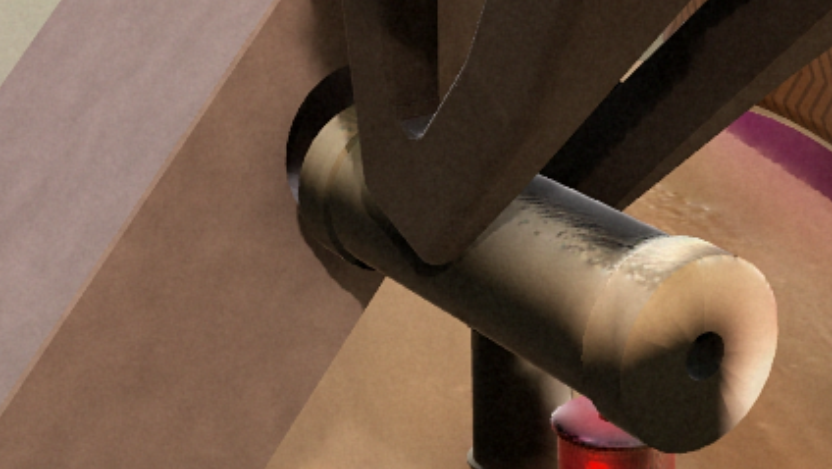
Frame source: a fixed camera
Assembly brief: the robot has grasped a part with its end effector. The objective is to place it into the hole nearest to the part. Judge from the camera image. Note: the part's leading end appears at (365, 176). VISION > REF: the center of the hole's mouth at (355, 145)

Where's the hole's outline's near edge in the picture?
(291, 122)
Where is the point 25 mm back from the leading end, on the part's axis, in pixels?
(483, 239)
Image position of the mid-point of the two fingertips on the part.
(485, 209)
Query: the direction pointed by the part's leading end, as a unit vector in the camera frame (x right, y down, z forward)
[-0.50, -0.22, 0.83]
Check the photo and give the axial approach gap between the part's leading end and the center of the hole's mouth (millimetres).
5.6
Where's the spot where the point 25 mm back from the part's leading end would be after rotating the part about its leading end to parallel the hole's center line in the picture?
(498, 225)
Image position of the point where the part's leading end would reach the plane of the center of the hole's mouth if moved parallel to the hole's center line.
(339, 166)
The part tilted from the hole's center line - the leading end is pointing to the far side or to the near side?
Far side
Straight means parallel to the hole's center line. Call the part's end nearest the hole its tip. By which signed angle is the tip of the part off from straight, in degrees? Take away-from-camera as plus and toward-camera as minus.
+3°
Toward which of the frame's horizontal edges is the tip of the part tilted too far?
Toward the top edge
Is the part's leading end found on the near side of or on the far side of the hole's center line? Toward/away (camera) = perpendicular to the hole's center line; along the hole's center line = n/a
Near side
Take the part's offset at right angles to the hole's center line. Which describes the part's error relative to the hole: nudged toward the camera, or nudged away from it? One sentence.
It's nudged toward the camera.
